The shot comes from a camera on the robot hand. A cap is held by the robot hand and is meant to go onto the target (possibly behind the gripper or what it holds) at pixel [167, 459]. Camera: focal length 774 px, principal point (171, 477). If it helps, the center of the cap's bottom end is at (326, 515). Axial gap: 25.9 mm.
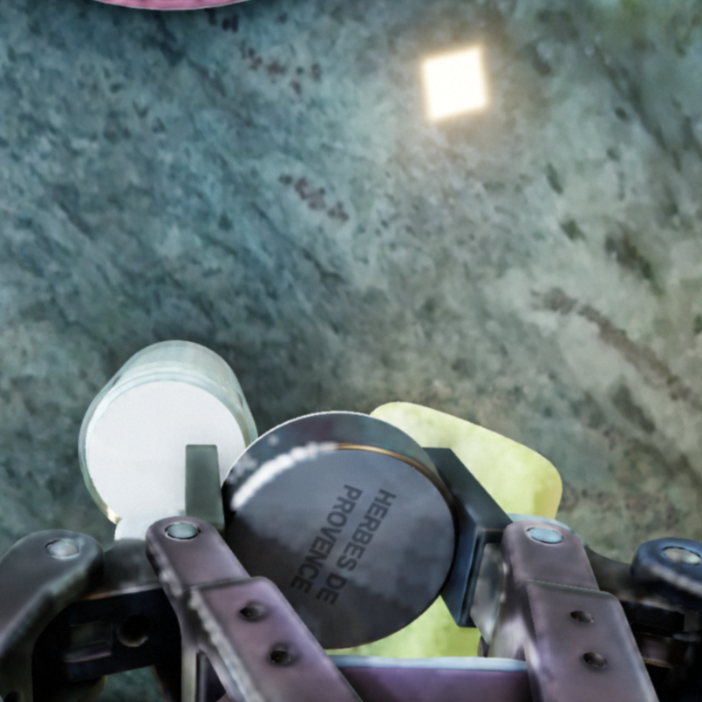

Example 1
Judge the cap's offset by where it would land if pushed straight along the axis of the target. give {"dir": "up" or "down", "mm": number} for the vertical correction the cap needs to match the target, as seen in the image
{"dir": "up", "mm": 6}
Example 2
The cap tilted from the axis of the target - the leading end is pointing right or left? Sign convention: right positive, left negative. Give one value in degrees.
0
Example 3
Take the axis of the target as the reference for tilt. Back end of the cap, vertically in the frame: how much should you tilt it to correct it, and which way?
12°, up
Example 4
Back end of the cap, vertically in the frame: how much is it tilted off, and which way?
12°, down
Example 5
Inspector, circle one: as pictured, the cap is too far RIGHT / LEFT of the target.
Right
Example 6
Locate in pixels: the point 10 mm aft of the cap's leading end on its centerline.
(334, 541)
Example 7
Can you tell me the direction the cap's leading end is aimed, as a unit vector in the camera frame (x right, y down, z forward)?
[0.03, -0.44, 0.90]
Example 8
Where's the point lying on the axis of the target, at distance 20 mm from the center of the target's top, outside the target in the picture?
(163, 480)
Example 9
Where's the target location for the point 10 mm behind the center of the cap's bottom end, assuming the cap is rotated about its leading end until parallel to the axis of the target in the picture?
(335, 530)
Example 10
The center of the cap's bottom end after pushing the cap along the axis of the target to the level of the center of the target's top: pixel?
(308, 484)
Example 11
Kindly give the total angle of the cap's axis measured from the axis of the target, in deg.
12 degrees
